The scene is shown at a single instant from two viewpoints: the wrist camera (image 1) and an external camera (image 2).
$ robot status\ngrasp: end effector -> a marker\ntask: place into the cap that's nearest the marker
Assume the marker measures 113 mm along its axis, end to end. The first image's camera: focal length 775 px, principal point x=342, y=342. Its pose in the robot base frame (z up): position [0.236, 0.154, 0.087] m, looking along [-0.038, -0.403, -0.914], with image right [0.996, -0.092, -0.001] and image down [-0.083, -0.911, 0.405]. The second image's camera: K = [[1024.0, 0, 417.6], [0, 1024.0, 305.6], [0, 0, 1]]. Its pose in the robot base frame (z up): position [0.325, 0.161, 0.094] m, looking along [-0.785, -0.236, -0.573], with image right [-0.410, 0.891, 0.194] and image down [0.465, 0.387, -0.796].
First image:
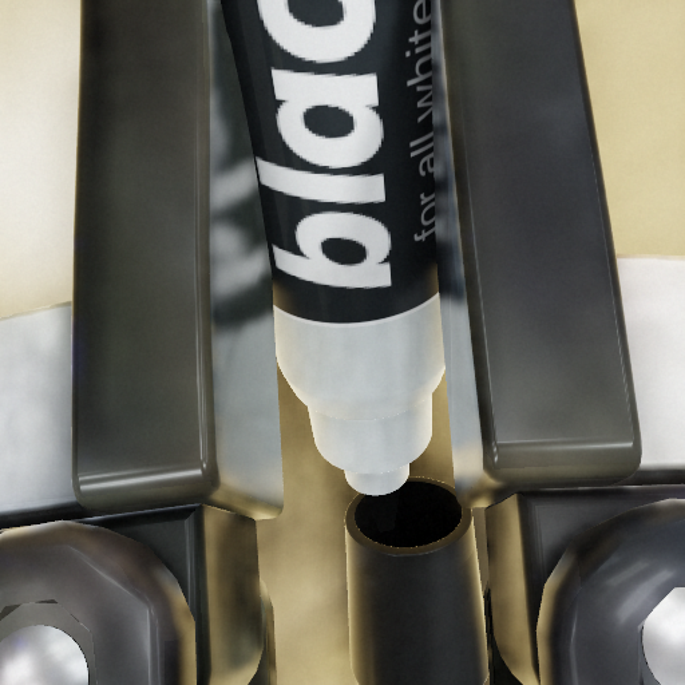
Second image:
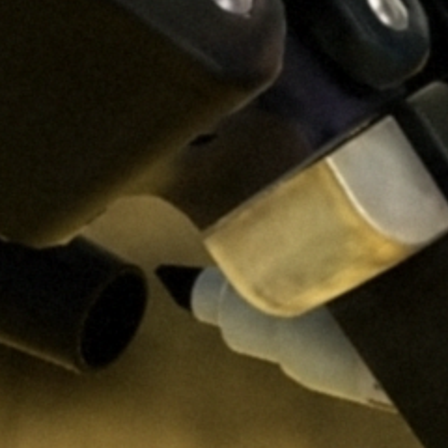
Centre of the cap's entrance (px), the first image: x=407, y=512
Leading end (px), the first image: x=383, y=520
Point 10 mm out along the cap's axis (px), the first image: x=402, y=441
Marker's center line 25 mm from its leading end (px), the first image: x=364, y=338
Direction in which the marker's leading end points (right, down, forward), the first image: [0.10, 0.80, 0.59]
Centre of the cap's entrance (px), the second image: x=113, y=320
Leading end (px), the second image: x=159, y=277
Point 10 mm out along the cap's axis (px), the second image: x=179, y=351
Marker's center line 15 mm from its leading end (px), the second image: x=263, y=300
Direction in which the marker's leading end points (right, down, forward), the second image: [-0.92, -0.20, 0.35]
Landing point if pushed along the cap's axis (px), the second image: x=129, y=263
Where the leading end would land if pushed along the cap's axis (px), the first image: x=386, y=553
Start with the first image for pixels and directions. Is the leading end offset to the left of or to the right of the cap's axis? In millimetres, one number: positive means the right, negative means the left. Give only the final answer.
-2.9
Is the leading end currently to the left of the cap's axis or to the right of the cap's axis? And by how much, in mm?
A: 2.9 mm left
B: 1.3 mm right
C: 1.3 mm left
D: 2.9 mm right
A
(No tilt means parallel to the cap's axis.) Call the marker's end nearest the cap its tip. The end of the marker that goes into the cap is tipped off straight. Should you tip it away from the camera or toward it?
toward
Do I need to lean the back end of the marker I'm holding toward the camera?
No.
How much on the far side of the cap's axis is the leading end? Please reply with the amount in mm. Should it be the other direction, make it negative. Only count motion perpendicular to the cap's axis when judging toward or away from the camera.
-7.4
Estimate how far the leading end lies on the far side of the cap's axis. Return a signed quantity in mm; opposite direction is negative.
-7.4
